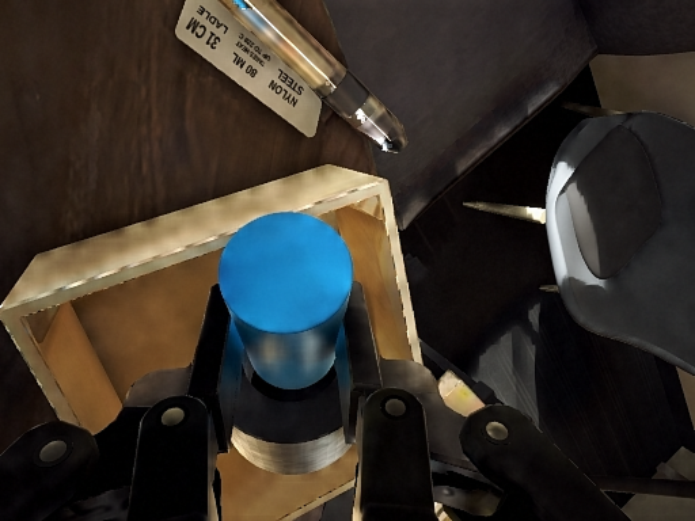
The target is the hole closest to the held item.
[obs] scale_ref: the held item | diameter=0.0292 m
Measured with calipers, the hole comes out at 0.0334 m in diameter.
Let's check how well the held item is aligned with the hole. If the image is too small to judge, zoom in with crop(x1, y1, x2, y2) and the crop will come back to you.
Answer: crop(90, 160, 400, 470)
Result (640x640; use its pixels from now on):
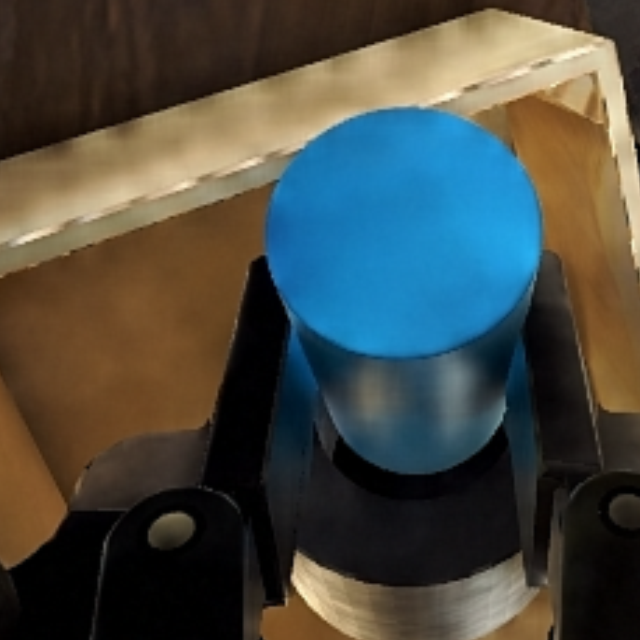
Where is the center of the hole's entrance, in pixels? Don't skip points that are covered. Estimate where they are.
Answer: (417, 400)
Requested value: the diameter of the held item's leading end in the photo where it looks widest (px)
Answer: 184 px
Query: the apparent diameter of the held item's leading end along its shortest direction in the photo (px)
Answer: 177 px
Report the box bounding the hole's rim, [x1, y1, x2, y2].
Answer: [315, 313, 518, 500]
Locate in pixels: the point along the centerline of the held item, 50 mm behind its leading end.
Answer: (408, 259)
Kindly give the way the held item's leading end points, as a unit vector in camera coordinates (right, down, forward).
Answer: [-0.08, 0.44, 0.89]
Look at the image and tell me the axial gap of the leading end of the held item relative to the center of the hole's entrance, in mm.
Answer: 6.4 mm
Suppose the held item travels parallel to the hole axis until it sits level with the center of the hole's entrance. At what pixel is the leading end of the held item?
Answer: (420, 399)
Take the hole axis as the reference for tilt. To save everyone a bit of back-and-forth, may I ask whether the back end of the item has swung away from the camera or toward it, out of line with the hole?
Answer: Toward
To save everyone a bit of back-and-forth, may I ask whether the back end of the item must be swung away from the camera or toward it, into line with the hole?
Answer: Away
